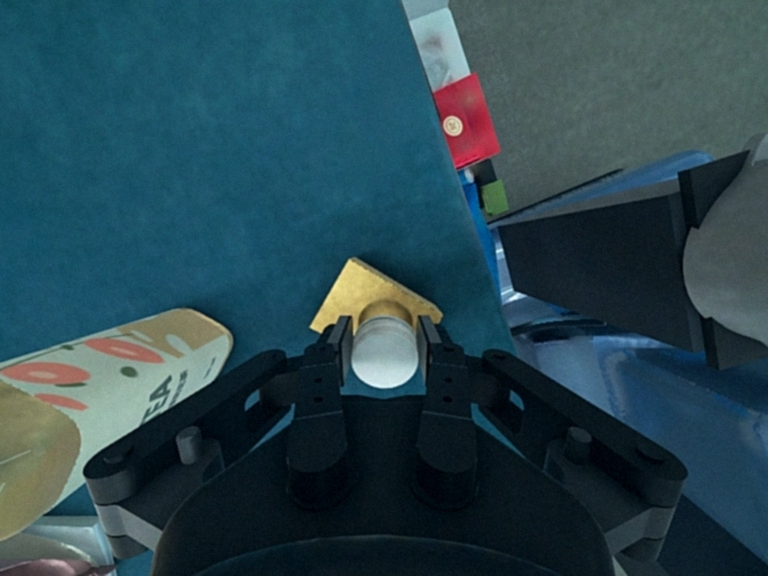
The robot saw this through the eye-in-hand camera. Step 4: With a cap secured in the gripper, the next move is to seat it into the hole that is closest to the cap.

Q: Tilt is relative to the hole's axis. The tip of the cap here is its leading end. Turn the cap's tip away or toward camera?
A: away
